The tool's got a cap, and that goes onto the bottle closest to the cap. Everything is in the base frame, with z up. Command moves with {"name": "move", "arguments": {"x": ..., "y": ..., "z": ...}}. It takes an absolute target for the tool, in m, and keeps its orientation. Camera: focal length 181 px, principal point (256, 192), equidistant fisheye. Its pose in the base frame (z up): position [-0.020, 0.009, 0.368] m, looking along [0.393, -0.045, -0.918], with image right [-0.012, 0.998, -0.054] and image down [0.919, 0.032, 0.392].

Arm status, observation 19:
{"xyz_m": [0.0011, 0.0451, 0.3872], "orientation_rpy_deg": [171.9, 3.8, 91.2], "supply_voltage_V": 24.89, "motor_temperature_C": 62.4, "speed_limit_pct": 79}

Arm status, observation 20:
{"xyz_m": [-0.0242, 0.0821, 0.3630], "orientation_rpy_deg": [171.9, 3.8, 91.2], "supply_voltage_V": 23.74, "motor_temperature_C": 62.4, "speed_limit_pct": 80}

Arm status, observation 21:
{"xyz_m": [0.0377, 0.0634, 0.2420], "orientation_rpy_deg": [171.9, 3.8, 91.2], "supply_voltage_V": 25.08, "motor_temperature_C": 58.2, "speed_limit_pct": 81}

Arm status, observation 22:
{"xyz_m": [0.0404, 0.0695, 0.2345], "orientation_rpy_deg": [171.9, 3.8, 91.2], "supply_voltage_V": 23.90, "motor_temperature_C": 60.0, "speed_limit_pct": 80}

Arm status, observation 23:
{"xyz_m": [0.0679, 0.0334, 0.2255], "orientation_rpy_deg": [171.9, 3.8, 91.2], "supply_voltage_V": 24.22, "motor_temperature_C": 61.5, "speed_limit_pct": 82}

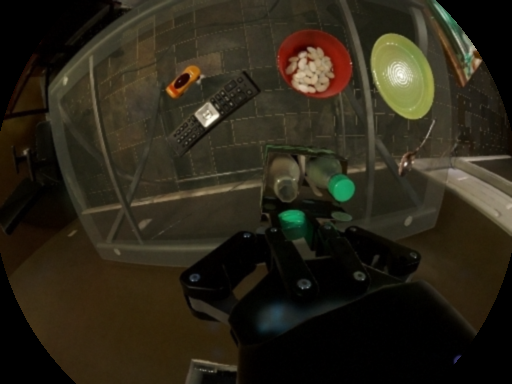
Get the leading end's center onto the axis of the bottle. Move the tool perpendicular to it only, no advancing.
{"name": "move", "arguments": {"x": 0.0568, "y": 0.0324, "z": 0.2255}}
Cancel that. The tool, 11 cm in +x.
{"name": "move", "arguments": {"x": 0.1779, "y": 0.0334, "z": 0.2255}}
